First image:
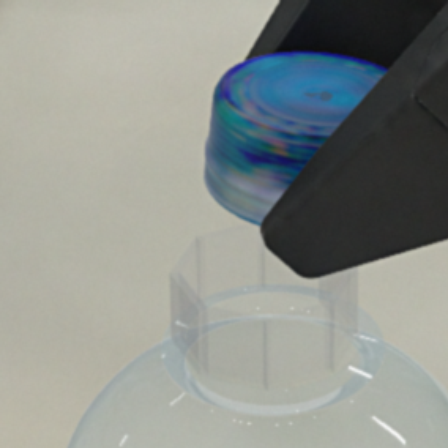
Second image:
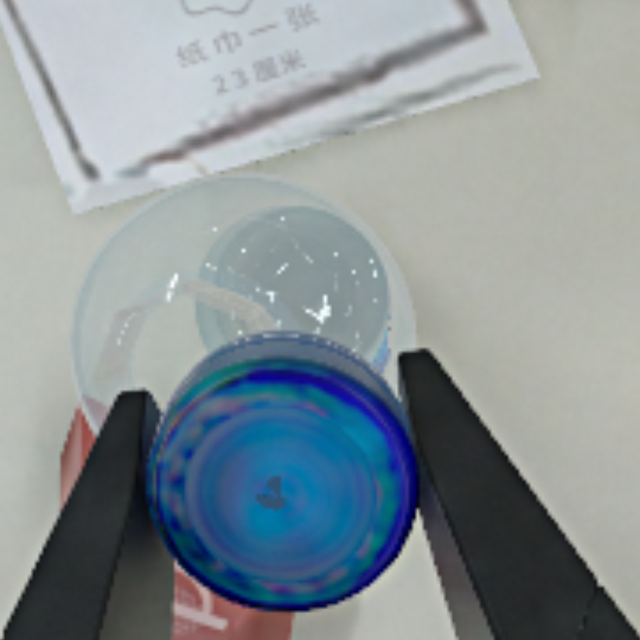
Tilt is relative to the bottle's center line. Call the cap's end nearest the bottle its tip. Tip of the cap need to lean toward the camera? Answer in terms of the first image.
No

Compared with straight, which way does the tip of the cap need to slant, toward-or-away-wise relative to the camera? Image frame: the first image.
Away from the camera

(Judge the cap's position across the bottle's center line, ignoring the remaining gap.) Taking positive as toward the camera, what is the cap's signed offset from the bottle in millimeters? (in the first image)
-14.9 mm

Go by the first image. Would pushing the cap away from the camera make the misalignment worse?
Yes

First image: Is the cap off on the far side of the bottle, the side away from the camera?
Yes

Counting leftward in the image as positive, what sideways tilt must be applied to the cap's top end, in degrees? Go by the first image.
5°

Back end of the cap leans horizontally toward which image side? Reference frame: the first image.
Right

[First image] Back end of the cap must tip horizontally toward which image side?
Left

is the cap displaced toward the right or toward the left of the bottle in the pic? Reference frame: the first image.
toward the right
